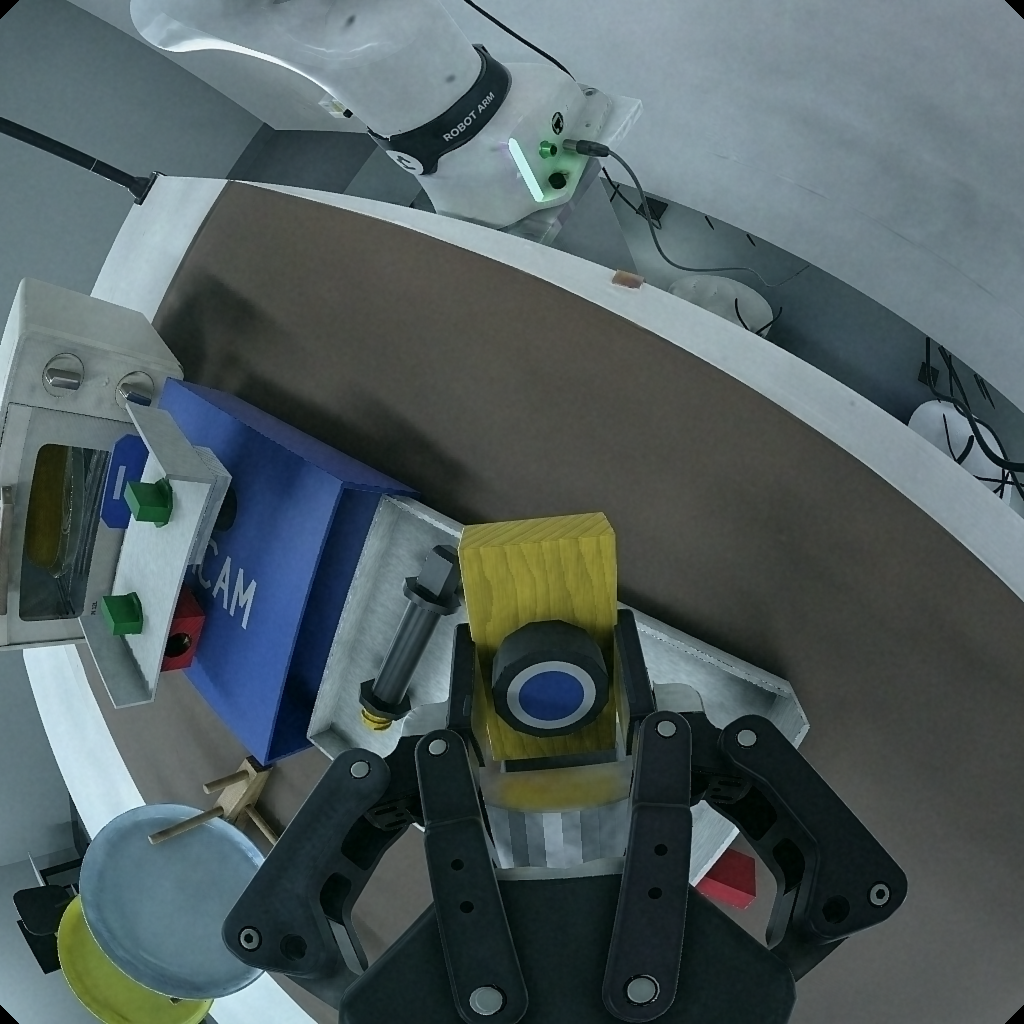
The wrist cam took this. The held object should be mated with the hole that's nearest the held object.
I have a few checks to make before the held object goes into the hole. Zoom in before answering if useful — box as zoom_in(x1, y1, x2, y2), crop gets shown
zoom_in(340, 440, 750, 850)
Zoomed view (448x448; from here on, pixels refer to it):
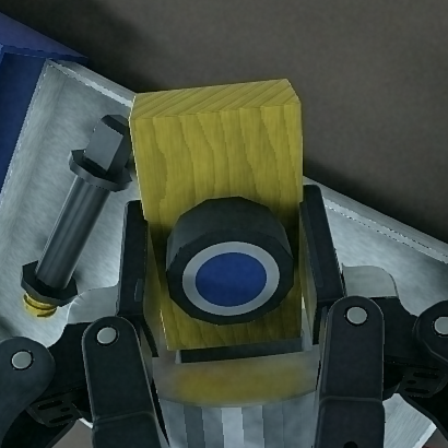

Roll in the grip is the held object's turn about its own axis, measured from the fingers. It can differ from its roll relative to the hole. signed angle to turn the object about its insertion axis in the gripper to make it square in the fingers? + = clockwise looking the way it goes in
+2°

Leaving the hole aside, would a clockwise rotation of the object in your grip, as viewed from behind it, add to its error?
No

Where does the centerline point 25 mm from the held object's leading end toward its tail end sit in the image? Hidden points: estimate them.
[227, 264]

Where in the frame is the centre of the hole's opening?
[242, 346]

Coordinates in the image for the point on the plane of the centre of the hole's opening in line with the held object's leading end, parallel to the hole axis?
[234, 344]

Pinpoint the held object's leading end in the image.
[232, 325]

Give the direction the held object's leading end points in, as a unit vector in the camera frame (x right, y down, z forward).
[0.10, 0.95, 0.31]

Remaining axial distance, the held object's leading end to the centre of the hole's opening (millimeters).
7 mm

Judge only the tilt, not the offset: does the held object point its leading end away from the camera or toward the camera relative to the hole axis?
away

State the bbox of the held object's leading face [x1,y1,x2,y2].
[167, 299, 301, 351]

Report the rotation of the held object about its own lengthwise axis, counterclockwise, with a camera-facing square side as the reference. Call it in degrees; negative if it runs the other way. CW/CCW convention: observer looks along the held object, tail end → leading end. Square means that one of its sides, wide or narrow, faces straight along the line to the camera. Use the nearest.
1

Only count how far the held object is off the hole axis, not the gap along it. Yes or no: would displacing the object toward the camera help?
Yes

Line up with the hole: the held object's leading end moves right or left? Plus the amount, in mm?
right, 2 mm
